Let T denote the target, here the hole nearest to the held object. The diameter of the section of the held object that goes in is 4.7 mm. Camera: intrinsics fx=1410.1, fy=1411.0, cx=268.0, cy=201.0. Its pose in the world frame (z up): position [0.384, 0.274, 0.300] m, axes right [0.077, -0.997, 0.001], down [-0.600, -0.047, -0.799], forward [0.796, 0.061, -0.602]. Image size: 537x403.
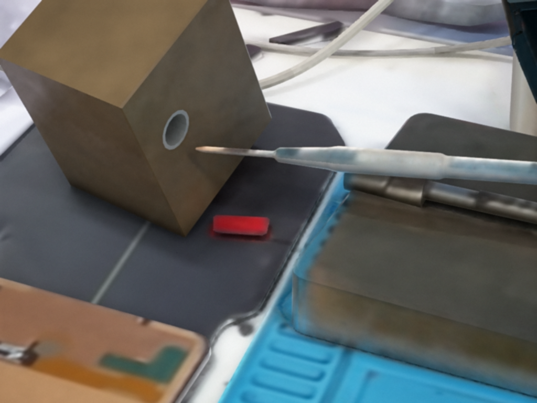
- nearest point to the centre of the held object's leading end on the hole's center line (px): (187, 134)
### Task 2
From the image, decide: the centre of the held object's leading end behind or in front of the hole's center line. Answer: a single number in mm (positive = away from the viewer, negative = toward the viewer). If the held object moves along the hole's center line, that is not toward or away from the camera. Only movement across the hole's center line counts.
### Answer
7.2
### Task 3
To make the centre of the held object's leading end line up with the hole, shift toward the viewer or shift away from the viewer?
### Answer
toward
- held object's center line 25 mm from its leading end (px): (279, 154)
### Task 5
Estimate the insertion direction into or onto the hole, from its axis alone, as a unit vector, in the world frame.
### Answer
[0.52, 0.86, 0.00]
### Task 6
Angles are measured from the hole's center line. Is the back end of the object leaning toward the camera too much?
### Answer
No
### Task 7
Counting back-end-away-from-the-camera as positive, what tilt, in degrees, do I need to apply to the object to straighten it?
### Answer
-9 degrees
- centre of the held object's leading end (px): (195, 148)
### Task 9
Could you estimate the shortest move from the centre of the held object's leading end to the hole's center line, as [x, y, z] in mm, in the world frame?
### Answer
[-3.0, 1.8, 6.8]
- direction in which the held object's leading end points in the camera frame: [-0.95, -0.08, 0.31]
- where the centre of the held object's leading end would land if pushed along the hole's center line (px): (184, 144)
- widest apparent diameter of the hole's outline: 34 px
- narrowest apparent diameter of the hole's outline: 18 px
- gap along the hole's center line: 4.0 mm
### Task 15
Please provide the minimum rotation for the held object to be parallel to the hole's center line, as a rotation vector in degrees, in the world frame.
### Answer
[6, -4, -18]
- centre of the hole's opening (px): (175, 129)
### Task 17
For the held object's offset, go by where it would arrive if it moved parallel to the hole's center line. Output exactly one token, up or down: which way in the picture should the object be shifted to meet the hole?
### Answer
up
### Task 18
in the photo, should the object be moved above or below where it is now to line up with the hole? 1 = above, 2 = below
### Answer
1
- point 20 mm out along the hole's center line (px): (233, 153)
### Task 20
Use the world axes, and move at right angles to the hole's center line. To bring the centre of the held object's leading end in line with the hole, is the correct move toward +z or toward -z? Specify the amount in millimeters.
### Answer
6.8 mm +z
